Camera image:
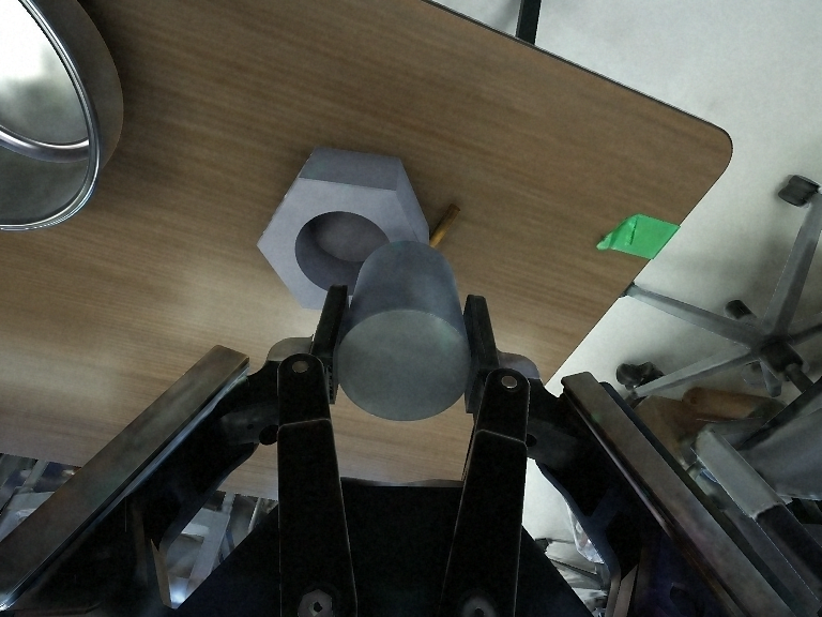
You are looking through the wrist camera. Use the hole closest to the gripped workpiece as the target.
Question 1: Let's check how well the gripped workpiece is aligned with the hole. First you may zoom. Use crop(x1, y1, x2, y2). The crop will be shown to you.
crop(200, 150, 620, 570)
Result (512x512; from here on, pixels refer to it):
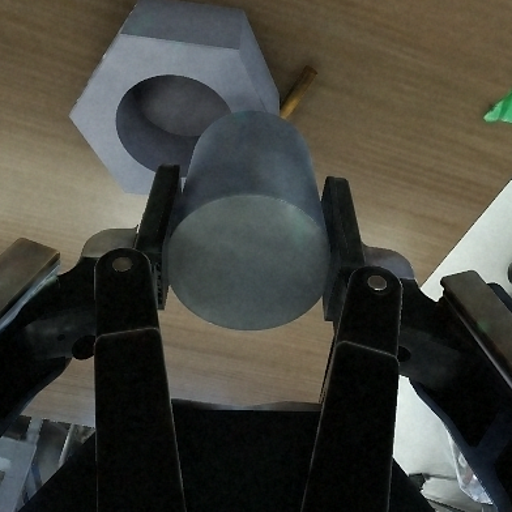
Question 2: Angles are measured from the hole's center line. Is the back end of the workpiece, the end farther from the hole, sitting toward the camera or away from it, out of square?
Toward the camera
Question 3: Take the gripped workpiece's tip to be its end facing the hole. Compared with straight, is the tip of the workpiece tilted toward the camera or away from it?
The tip is tilted 11° away from the camera.
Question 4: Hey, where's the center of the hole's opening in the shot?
(176, 129)
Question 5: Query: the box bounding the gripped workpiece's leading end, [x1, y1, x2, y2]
[192, 109, 311, 218]
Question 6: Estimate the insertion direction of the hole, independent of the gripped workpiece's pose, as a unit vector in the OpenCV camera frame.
[0.01, -0.63, 0.77]
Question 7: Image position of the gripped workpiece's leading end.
(251, 166)
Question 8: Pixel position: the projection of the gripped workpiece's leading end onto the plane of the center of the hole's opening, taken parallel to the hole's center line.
(253, 133)
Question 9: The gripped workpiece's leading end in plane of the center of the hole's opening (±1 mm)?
no
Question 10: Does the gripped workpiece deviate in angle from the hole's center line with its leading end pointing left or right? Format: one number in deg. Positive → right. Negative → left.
1
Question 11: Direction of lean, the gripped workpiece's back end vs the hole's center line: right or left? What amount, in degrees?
left, 1 degree
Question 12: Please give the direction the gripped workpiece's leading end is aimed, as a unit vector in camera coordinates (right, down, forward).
[0.00, -0.47, 0.88]
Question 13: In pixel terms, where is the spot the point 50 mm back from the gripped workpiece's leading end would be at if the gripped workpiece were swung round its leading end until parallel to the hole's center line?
(247, 269)
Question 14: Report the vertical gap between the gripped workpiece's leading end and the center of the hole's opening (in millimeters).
22 mm
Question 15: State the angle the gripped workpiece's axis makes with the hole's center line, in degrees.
11 degrees
